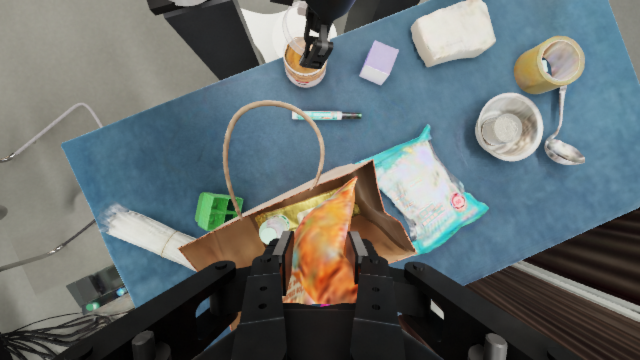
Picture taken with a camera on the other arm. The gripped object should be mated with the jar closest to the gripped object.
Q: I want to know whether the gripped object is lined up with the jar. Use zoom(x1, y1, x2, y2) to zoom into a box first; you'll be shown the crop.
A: zoom(240, 0, 350, 110)
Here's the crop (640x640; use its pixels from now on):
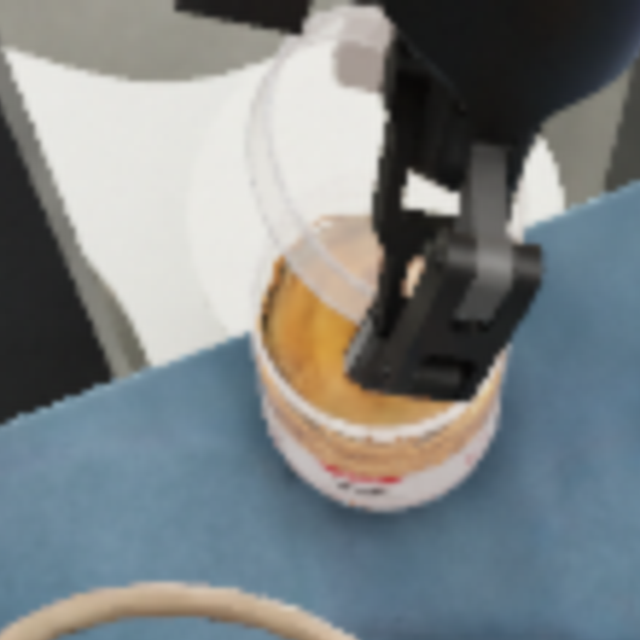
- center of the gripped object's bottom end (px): (380, 190)
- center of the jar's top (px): (380, 302)

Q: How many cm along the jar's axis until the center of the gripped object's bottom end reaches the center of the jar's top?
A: Hard to tell at this size: probably 0.00 to 2.80 cm. A closer look would help.
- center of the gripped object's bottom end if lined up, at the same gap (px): (379, 261)
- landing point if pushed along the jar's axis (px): (381, 234)

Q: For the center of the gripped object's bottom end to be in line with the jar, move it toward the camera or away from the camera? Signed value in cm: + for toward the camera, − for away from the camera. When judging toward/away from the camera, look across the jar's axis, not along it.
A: 2.06

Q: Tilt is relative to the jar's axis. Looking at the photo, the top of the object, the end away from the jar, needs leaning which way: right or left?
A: left

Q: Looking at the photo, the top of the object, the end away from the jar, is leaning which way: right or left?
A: right
